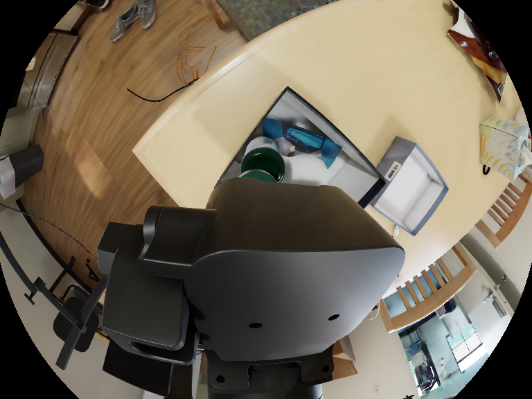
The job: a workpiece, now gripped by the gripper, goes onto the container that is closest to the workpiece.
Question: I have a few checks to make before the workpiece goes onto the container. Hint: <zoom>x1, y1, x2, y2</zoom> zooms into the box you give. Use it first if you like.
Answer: <zoom>220, 130, 320, 230</zoom>
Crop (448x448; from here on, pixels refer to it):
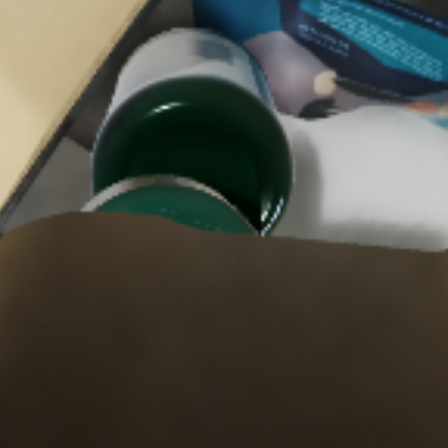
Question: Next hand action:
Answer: Tilt the workpiece's rear end 6° left and 12° away from the camera, pivoting on its leading end. Shift the workpiece 6.5 mm right and 4.3 mm towards the camera. Then push it straight on.
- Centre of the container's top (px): (191, 216)
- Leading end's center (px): (157, 272)
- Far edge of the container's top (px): (187, 280)
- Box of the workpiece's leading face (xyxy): [57, 173, 255, 366]
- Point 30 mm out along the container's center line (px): (191, 276)
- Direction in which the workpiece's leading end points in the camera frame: [-0.13, -0.29, 0.95]
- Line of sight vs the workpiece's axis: 15°
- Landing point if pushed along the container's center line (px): (160, 233)
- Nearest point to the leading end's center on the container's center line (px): (191, 254)
